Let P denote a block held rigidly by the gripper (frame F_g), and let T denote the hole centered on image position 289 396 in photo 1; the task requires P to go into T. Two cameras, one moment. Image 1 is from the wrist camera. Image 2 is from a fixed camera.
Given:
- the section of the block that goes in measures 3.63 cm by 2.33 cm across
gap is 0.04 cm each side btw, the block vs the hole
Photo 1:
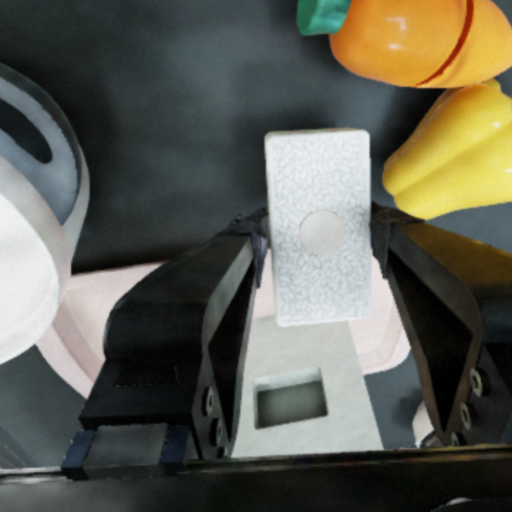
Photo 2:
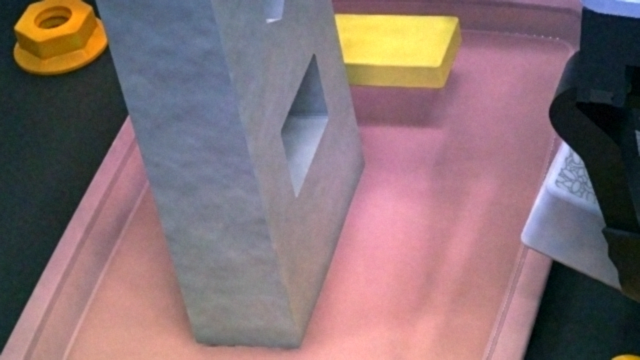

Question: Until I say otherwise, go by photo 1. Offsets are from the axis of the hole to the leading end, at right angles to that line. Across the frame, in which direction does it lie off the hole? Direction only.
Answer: right
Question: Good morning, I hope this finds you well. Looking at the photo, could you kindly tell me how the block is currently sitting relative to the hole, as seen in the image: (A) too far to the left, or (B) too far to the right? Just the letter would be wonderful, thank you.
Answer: B
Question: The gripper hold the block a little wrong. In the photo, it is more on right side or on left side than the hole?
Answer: Right side
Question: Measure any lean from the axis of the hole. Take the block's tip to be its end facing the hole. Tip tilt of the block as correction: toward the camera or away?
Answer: As correction, the tip should be tilted 26° away from the camera.
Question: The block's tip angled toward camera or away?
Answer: toward
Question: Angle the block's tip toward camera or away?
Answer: away
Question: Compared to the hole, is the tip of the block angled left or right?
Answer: Left.
